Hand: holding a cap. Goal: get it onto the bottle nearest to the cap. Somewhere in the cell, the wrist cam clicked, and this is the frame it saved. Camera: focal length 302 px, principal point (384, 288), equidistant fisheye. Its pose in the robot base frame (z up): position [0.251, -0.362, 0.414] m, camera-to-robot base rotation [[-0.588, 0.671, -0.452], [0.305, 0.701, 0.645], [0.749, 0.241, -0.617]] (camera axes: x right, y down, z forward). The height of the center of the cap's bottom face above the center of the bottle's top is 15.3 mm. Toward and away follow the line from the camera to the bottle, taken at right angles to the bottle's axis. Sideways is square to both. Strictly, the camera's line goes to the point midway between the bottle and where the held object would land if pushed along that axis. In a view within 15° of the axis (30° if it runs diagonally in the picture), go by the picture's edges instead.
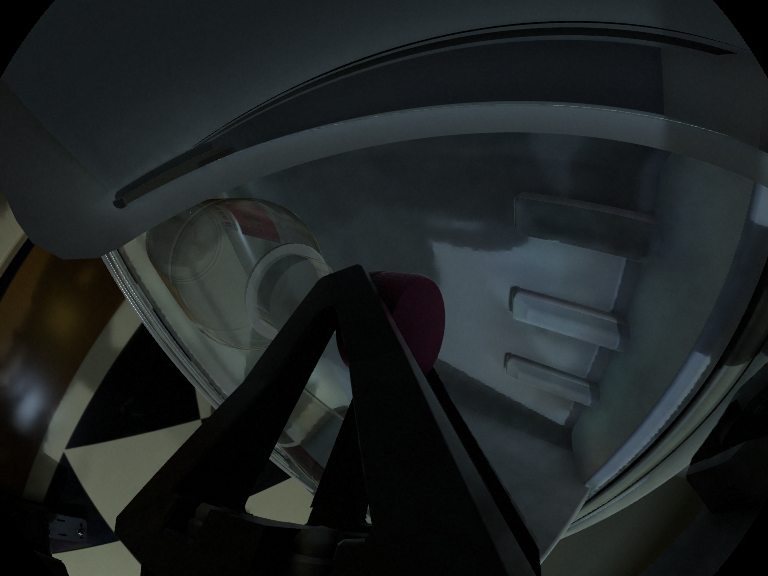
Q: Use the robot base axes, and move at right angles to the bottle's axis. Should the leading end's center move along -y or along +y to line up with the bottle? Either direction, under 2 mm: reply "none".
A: -y

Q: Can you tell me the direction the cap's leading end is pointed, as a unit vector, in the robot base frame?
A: [0.13, 0.10, -0.99]

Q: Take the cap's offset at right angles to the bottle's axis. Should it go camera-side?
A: Yes.

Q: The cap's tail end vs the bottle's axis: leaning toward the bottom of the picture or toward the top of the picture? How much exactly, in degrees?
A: up, 9°

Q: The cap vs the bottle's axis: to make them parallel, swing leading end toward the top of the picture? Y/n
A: yes

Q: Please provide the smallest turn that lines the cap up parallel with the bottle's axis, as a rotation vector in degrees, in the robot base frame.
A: [-5, 8, 0]

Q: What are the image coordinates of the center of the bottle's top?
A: (307, 301)

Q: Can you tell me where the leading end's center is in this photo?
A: (373, 323)

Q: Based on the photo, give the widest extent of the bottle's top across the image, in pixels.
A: 86 px

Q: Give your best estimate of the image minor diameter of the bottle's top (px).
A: 66 px

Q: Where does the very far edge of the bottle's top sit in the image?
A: (335, 314)

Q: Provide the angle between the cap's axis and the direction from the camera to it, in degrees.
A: 52°

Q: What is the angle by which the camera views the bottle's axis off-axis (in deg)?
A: 39°

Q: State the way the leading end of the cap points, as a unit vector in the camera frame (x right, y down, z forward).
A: [-0.79, -0.08, 0.61]

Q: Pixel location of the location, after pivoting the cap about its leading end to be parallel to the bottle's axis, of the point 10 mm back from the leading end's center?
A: (400, 335)

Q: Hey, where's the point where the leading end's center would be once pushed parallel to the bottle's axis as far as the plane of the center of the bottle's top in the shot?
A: (339, 308)
